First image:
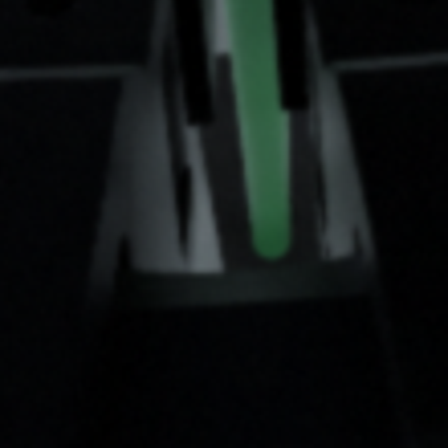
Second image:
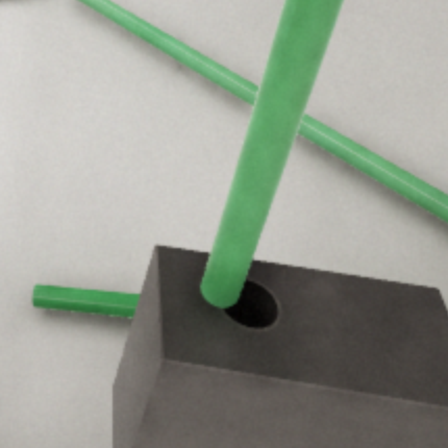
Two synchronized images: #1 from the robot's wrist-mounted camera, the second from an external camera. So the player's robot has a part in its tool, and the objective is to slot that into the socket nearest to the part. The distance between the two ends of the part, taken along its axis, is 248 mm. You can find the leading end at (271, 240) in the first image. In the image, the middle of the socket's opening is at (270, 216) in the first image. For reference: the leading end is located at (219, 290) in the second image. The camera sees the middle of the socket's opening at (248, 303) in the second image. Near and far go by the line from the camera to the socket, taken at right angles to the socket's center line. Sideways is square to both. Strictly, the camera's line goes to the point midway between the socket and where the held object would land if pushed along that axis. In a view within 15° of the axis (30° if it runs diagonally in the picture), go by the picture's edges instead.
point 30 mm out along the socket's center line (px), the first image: (246, 167)
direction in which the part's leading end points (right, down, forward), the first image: [0.06, 0.40, 0.91]
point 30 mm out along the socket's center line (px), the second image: (292, 199)
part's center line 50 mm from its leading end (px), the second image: (273, 122)
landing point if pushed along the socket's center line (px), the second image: (218, 295)
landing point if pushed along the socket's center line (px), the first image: (272, 243)

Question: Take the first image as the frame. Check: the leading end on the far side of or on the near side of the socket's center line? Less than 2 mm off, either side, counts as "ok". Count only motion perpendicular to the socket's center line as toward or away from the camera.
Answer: near side

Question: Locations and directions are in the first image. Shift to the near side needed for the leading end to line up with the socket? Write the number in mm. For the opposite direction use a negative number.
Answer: -5.6

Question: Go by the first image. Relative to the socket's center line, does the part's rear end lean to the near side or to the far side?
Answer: near side

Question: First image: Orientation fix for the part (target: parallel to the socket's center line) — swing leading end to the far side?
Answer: no

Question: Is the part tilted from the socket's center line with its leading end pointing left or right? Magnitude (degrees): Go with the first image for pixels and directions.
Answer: left, 6°
